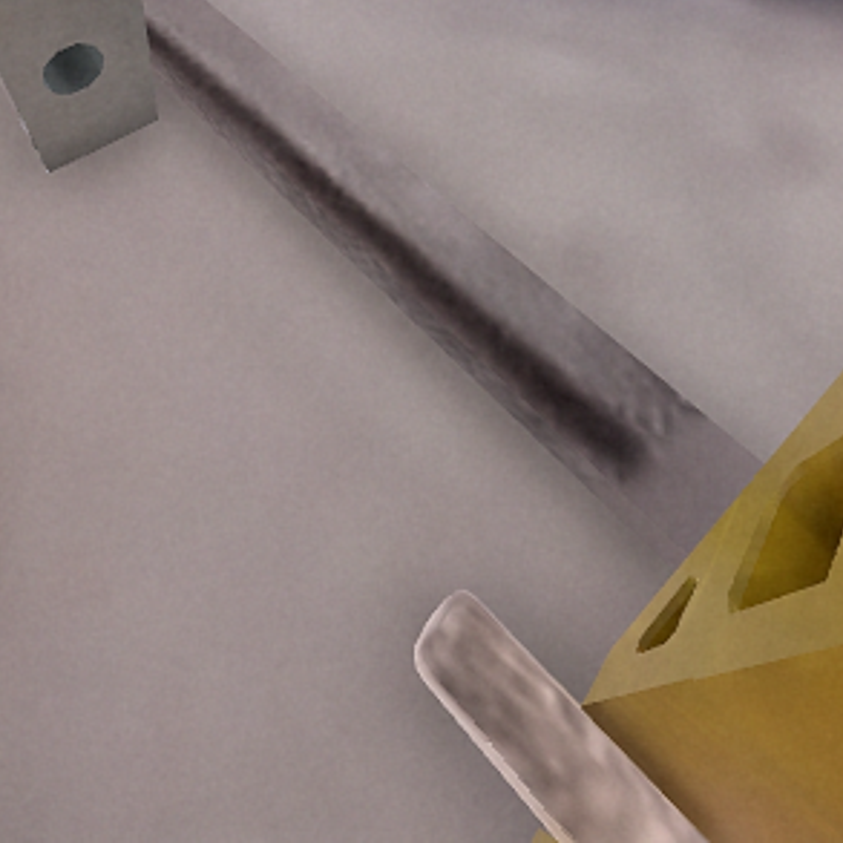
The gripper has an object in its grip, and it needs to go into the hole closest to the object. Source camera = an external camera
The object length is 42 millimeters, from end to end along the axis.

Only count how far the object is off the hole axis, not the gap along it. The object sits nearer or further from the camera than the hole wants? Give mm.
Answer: Further, 2.6 mm.
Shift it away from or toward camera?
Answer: Toward
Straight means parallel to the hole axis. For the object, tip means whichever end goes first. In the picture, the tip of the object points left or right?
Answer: left
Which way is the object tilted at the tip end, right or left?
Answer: Left
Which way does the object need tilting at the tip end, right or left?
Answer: Right
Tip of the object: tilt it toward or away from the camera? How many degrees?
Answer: Toward, 8°
